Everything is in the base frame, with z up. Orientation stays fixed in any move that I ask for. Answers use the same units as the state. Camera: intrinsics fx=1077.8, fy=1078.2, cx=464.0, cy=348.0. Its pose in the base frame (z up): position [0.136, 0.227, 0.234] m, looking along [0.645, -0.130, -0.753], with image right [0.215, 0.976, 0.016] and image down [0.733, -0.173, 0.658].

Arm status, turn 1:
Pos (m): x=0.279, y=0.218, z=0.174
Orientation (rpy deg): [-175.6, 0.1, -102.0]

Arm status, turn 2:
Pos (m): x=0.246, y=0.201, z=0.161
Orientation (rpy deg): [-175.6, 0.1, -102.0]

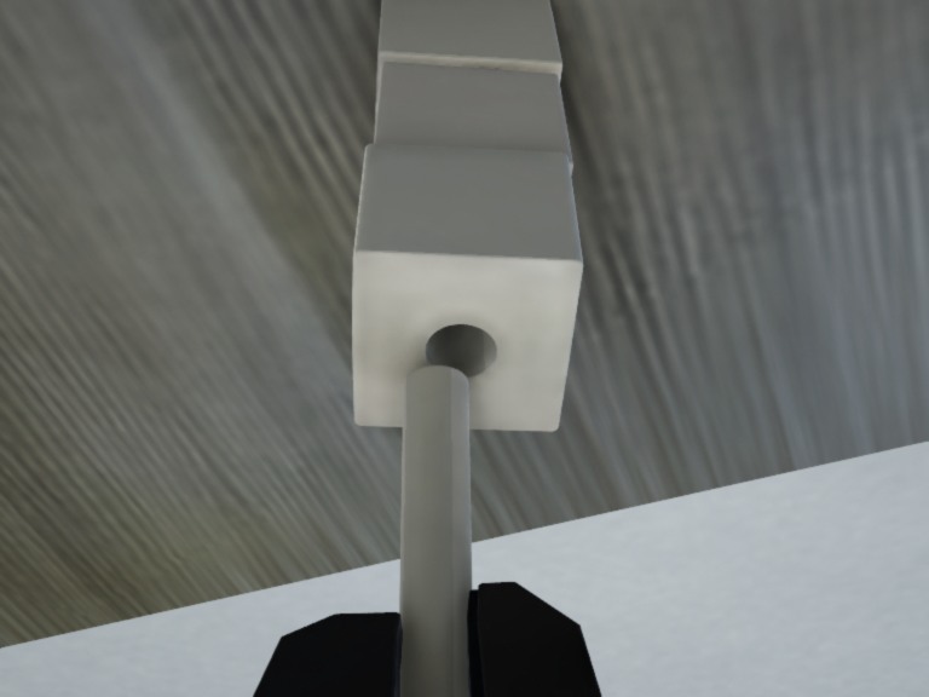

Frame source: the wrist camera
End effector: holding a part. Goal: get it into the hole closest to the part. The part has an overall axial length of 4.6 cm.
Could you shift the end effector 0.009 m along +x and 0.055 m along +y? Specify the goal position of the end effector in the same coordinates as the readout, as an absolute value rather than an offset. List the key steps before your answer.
Now at x=0.246, y=0.201, z=0.161
Move by x=0.009, y=0.055, z=0.000
x: 0.246 + 0.009 = 0.255
y: 0.201 + 0.055 = 0.256
z: 0.161 + 0.000 = 0.161
=> x=0.255, y=0.256, z=0.161
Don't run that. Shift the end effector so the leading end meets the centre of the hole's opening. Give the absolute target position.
x=0.244, y=0.205, z=0.159
